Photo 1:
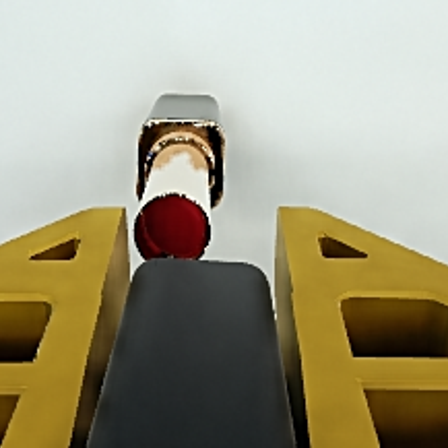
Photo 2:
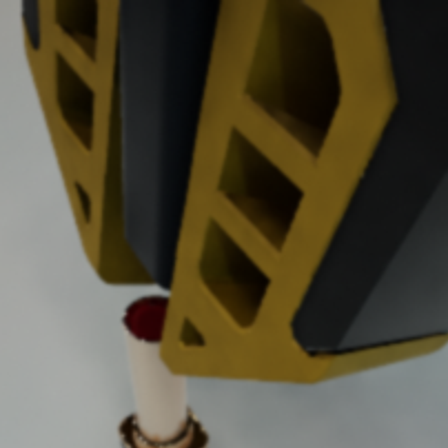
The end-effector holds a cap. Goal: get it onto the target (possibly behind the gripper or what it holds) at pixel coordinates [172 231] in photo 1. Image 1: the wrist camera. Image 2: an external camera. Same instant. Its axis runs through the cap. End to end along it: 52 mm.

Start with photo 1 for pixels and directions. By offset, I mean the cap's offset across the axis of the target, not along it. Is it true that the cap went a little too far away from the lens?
Yes
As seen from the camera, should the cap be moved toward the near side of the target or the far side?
near
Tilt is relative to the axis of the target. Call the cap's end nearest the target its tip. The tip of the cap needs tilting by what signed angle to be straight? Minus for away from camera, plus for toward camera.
-4°
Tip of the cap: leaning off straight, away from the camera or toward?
Toward
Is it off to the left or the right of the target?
right
